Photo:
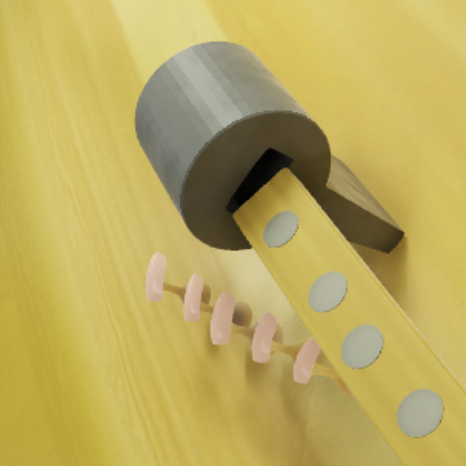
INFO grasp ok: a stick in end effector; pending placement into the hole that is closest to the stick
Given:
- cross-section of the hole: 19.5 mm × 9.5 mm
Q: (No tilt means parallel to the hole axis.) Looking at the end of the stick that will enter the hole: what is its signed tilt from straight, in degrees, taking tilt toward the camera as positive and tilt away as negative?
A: -2°

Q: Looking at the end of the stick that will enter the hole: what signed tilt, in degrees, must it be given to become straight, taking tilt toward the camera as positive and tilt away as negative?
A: 2°

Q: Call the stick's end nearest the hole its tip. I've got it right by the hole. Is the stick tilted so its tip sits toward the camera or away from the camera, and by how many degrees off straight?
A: Tip away from the camera, 2°

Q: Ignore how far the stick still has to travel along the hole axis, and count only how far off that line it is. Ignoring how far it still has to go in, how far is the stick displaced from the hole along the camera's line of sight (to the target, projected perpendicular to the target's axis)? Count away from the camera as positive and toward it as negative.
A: +3.2 mm

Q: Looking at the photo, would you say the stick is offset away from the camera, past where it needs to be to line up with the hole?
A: Yes

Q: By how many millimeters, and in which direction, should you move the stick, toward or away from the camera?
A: 3.2 mm toward the camera

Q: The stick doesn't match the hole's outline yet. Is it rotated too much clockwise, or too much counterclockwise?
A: It's rotated too much clockwise.

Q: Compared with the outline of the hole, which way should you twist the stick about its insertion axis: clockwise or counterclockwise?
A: Twist it counterclockwise.
